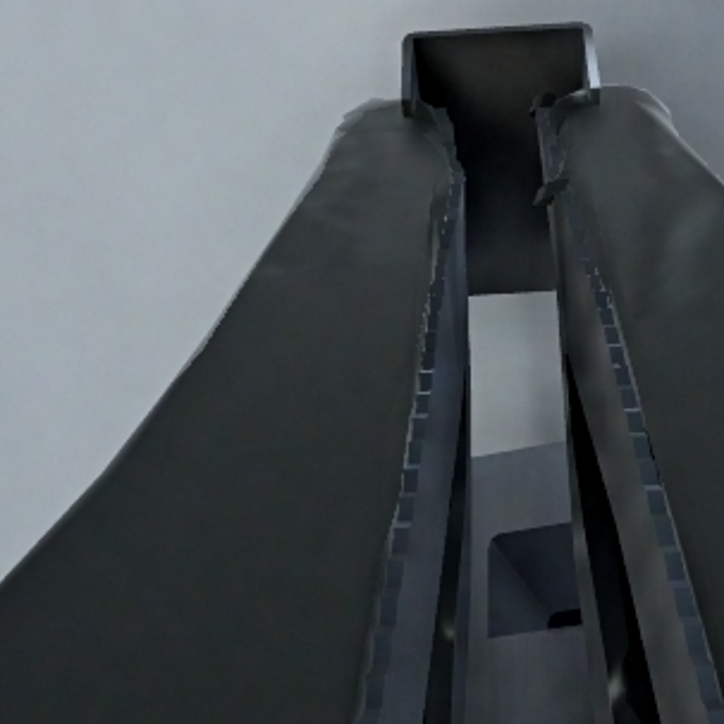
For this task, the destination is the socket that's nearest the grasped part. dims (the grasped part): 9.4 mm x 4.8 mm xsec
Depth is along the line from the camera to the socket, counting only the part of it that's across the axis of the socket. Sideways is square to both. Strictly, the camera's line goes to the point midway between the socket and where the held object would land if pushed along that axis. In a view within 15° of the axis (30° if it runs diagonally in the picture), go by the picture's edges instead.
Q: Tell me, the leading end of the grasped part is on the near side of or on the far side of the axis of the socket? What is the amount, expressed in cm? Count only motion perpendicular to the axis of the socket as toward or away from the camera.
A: Far side, 0.78 cm
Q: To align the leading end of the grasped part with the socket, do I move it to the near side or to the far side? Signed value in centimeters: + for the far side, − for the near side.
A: -0.78
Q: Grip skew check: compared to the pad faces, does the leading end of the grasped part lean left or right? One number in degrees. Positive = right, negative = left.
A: 1
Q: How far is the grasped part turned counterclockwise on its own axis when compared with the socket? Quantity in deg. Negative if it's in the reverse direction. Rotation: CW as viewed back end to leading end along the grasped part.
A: 2
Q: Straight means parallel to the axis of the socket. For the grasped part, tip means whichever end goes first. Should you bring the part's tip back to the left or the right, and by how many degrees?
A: The right, 15°
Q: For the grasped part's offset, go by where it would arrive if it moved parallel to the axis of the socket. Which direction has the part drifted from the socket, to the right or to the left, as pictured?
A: It has drifted to the right.
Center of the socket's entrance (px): (573, 571)
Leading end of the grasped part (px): (516, 320)
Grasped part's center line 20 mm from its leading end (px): (499, 74)
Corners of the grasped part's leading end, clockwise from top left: (437, 292), (591, 283), (598, 348), (438, 358)
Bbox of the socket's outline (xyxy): [488, 507, 667, 638]
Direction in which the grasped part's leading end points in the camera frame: [0.05, 0.71, 0.70]
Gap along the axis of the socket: 1.41 cm
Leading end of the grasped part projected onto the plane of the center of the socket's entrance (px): (583, 437)
